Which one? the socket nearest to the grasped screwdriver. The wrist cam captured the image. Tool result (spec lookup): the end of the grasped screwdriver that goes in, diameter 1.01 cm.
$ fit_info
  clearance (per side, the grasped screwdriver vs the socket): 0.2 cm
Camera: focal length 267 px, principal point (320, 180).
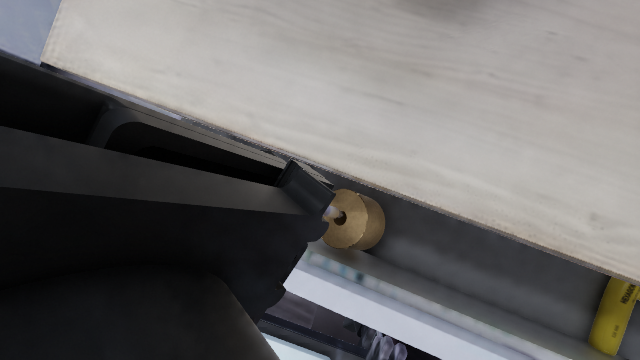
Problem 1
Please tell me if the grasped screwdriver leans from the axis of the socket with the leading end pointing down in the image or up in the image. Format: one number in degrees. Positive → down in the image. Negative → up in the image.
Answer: 0
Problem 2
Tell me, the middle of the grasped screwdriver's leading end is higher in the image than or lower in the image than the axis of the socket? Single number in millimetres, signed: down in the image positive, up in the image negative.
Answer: -3.2
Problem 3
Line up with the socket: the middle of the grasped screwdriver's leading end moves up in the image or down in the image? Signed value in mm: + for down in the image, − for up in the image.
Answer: 3.2
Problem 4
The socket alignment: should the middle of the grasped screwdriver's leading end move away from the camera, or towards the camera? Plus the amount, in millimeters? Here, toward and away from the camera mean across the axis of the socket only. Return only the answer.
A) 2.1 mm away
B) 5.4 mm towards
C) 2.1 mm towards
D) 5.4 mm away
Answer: A
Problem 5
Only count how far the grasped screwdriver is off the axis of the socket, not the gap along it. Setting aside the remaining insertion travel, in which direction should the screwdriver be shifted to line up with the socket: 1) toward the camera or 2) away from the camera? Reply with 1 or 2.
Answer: 2
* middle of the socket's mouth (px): (340, 217)
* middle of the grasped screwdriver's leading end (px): (342, 214)
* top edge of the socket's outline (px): (341, 210)
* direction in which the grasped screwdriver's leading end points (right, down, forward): [0.58, 0.24, 0.78]
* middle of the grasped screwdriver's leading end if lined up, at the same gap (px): (339, 217)
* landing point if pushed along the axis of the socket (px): (342, 215)
